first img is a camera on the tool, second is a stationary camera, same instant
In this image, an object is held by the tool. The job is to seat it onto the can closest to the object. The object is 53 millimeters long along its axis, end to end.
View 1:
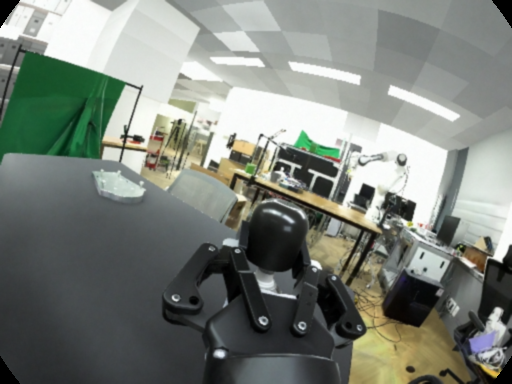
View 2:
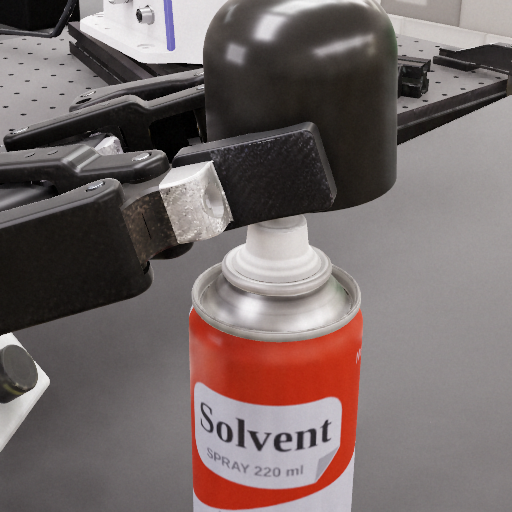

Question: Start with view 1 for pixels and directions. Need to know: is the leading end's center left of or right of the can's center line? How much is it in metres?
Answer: left, 0.0051 m
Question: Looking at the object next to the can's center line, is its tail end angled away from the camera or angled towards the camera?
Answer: towards
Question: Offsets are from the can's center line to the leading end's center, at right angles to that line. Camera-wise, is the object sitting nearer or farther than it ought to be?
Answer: farther
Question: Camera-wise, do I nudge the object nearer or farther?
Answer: nearer
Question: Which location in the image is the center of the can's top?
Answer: (266, 269)
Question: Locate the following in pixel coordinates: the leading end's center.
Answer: (266, 254)
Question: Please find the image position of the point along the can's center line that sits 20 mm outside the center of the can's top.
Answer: (274, 251)
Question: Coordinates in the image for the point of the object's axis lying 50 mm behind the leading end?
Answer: (286, 207)
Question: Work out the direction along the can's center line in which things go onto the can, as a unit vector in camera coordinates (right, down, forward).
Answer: [-0.32, 0.93, 0.17]
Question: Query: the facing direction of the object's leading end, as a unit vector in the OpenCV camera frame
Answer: [-0.32, 0.92, 0.22]
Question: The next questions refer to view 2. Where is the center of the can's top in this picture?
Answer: (277, 218)
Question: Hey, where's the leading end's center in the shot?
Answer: (302, 176)
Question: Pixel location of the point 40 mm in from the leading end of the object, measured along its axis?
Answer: (299, 35)
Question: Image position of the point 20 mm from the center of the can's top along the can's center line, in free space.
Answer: (279, 152)
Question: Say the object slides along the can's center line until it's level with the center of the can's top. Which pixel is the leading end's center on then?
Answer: (301, 215)
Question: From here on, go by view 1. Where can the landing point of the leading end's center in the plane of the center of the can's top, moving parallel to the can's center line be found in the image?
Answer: (262, 265)
